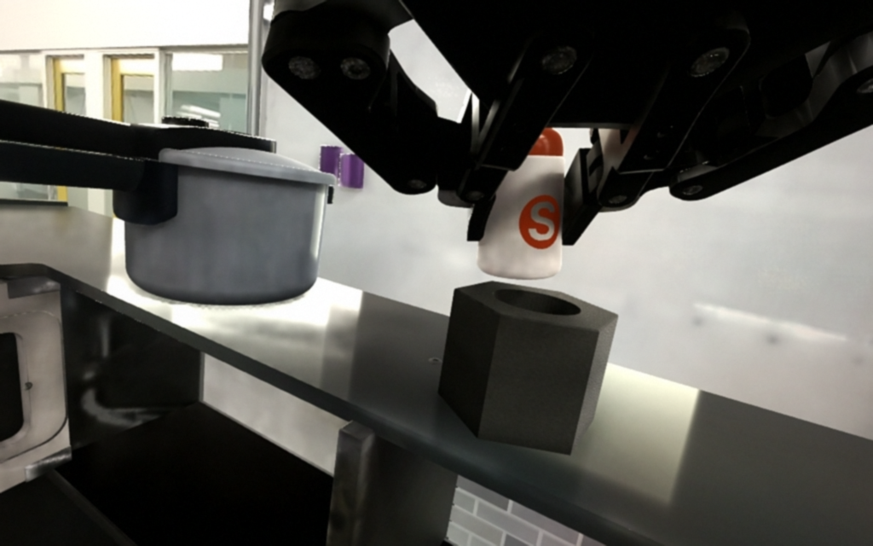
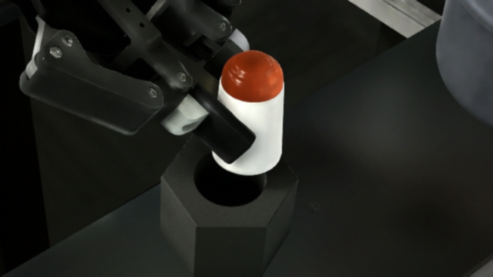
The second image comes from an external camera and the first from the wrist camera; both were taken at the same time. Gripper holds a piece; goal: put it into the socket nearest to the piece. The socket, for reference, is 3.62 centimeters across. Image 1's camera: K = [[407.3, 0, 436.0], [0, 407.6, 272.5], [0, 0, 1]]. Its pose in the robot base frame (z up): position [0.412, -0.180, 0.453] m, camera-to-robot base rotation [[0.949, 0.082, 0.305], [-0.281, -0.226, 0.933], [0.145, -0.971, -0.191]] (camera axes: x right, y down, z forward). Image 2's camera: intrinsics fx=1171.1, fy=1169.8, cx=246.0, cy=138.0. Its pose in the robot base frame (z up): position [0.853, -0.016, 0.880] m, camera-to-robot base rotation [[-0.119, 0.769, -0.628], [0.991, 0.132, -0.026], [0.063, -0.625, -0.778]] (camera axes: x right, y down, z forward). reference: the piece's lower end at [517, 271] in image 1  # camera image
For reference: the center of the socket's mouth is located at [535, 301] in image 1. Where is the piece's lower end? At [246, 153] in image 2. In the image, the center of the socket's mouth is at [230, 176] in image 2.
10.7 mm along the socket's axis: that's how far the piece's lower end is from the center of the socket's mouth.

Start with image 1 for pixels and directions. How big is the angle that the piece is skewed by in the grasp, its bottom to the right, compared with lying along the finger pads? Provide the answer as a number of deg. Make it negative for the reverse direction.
0.5
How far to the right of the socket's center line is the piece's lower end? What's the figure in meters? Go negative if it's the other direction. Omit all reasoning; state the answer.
-0.0096
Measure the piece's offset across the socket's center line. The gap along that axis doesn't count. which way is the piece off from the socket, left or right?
left
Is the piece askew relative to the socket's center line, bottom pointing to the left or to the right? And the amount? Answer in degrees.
right, 6.6 degrees
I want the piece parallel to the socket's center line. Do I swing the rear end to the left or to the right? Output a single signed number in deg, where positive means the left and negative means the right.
-6.6
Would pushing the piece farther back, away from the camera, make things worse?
Yes
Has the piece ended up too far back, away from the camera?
Yes
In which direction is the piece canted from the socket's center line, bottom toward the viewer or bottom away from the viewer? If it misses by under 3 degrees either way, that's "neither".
away
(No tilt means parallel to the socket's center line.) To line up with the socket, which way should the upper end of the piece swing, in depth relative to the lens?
Away from the lens
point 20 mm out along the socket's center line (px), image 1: [545, 253]
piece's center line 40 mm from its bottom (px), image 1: [523, 172]
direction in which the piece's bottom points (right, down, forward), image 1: [-0.01, 0.97, 0.25]
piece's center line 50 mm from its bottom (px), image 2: [252, 75]
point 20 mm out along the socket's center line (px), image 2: [232, 152]
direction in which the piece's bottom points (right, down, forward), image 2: [-0.06, 0.73, 0.68]
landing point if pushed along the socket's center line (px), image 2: [244, 167]
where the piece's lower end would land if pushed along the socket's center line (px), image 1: [512, 295]
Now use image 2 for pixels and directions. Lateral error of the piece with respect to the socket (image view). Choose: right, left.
Right
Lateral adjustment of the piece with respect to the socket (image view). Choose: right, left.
Left
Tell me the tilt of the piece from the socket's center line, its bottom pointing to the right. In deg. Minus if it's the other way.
0.7
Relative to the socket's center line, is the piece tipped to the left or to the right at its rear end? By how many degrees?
left, 0.7 degrees
